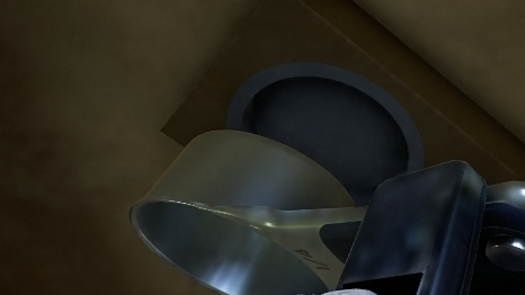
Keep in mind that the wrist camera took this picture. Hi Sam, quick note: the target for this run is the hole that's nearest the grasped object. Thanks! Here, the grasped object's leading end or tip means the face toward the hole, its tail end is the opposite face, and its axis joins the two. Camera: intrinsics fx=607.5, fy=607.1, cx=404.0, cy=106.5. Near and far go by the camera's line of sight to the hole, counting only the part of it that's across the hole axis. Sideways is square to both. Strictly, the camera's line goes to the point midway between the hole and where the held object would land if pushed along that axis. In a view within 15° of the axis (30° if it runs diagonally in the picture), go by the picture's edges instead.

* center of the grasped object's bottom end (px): (275, 187)
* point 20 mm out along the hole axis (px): (305, 190)

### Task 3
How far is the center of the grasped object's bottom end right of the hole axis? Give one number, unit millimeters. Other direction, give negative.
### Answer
-8.6

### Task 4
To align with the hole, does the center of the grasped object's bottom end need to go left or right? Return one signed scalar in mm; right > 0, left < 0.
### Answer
+8.6

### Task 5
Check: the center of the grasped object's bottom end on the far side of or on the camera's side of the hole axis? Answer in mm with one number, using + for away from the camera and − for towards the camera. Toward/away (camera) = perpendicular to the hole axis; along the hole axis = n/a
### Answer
-3.8

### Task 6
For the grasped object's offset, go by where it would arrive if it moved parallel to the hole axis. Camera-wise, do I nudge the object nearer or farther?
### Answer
farther
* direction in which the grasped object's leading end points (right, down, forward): [0.31, -0.73, 0.61]

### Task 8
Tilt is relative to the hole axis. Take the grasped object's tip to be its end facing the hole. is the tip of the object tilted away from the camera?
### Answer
no

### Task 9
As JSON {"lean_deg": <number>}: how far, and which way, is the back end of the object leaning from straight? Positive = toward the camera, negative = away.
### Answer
{"lean_deg": -15}
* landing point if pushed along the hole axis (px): (303, 129)
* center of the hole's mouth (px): (323, 148)

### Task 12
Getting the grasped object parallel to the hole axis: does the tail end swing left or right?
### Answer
right
